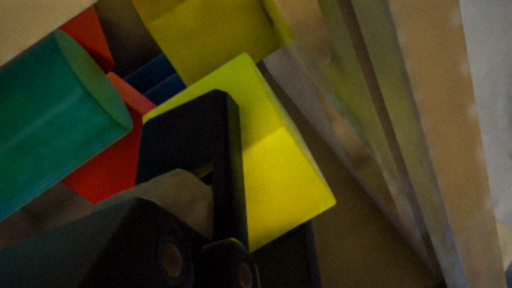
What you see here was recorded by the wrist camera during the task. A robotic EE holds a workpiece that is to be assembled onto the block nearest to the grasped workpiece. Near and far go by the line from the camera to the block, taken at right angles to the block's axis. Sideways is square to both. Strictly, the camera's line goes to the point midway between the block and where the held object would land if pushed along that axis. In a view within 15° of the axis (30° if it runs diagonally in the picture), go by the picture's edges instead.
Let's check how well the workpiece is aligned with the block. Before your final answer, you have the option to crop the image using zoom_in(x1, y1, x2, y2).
zoom_in(0, 0, 280, 280)
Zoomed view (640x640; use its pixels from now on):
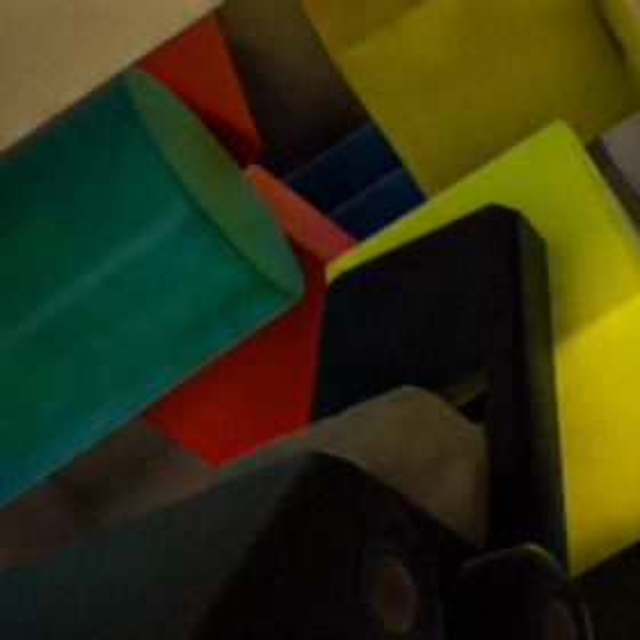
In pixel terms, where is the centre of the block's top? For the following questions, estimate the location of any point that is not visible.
(499, 87)
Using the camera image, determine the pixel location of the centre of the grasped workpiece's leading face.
(509, 277)
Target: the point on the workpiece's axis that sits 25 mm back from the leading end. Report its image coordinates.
(569, 433)
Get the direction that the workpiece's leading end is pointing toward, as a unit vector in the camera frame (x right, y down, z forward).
[-0.27, -0.64, 0.72]
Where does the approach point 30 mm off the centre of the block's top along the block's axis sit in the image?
(593, 214)
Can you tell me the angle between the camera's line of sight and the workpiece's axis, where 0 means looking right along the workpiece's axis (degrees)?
40.4°
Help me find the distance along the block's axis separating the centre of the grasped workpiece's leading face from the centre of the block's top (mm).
21 mm
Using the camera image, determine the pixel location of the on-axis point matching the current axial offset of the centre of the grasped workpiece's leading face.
(561, 172)
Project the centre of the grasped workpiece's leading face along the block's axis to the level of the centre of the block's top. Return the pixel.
(454, 184)
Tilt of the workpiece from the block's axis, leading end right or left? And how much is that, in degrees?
right, 6.6°
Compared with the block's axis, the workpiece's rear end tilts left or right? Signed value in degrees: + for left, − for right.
6.6
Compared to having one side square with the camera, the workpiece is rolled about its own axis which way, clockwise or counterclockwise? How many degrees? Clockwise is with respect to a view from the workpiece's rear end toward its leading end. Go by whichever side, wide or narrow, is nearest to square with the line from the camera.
counterclockwise, 14.1°
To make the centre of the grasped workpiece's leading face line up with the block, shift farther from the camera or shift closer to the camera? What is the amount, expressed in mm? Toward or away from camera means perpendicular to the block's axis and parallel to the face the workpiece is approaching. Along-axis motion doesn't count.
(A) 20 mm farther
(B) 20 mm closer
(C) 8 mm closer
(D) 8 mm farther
C
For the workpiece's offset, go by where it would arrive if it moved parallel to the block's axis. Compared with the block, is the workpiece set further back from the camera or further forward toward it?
Further back
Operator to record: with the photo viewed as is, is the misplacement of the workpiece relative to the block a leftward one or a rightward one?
Leftward
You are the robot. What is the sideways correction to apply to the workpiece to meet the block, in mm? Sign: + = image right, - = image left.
+11 mm
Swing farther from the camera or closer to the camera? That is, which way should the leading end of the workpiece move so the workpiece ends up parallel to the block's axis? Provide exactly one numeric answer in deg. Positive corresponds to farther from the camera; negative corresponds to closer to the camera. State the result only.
0.4
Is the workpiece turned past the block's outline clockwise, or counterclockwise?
counterclockwise
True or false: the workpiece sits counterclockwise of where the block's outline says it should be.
True.
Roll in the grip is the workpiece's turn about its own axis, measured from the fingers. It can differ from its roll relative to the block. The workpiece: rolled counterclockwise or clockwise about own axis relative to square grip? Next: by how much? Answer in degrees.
clockwise, 1.1°
